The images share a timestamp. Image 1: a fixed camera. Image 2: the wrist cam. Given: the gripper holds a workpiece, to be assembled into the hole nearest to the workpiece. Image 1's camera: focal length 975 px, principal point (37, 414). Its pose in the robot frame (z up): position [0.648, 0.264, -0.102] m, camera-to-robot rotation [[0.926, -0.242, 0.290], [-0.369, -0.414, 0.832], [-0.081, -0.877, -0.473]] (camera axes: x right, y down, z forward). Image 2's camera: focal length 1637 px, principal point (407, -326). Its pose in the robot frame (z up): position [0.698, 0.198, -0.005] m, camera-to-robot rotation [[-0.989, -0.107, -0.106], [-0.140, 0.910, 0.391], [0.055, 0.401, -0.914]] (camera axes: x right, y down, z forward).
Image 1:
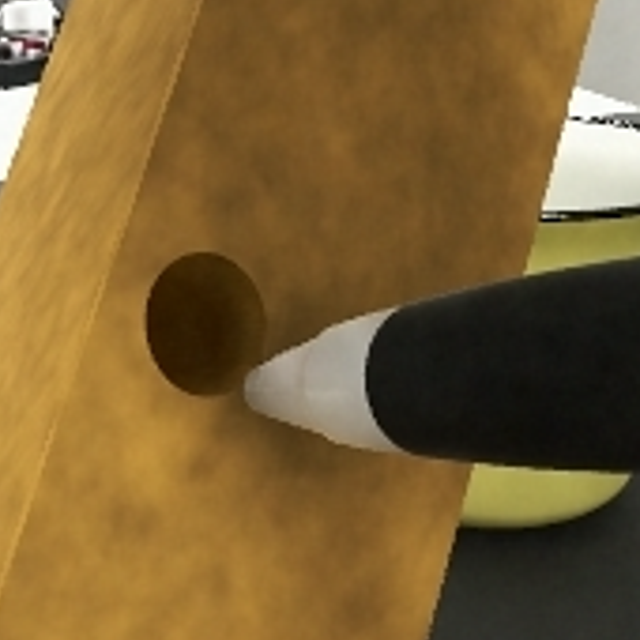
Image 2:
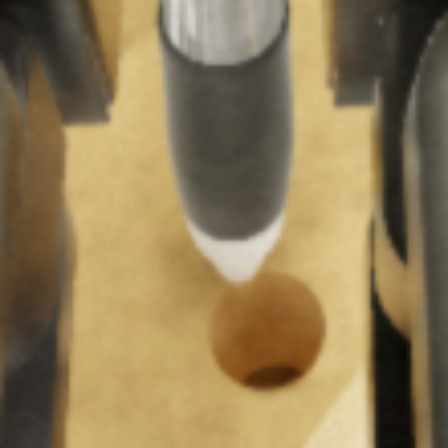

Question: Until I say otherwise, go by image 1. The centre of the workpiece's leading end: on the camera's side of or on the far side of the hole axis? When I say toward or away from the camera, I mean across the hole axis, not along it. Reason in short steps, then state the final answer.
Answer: Image 1: leading end at (261, 389), hole at (207, 324)
Image 2: leading end at (239, 265), hole at (267, 329)
Let g be the gap along the axis, d the offset away from image 1's camera, and s the offset downward in image 1
s ≈ 6.0 mm
In image 1 it looks 3.7 mm out along the axis: 0.58 g + 0.82 d - 0.05 s = 3.7
In image 2 it looks -2.3 mm across the axis (right is positive): -0.95 d + 0.3 s = -2.3
Solving: g = 0.8 mm, d = 4.3 mm
So: Far side

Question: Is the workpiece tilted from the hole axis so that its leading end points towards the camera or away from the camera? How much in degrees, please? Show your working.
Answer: Leading end at (261, 389)
20 mm back along its center line: (440, 378)
If it were straight, that would be at (447, 380)
The difference has a component of 6.7 px towards the camera
At about 10.94 px/mm, that's 6.7 / 10.94 = 0.6 mm
Its tail end leans asin(0.6 / 20) = 2° that way, so its leading end points away from the camera
So: Away, 2°

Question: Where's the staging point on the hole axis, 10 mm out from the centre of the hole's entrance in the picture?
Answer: (284, 312)

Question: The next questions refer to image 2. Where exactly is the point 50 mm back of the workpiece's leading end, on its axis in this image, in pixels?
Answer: (224, 30)

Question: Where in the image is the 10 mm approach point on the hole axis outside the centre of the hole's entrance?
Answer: (263, 291)

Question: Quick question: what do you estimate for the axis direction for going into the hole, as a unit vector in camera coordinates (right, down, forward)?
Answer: [-0.02, 0.68, 0.74]

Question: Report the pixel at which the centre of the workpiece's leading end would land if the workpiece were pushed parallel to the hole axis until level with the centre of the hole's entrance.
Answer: (239, 268)

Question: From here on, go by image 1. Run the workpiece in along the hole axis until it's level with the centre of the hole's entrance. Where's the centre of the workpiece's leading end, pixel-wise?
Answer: (254, 390)

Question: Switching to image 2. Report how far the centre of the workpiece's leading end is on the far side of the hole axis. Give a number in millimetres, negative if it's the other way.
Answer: 7.0

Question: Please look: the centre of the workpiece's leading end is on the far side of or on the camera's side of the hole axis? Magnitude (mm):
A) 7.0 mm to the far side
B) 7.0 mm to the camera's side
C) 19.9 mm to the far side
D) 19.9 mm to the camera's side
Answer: A

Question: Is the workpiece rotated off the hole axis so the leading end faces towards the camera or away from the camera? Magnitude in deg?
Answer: Away, 1°

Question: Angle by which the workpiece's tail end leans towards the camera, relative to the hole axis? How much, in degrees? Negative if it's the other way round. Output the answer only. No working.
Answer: 1
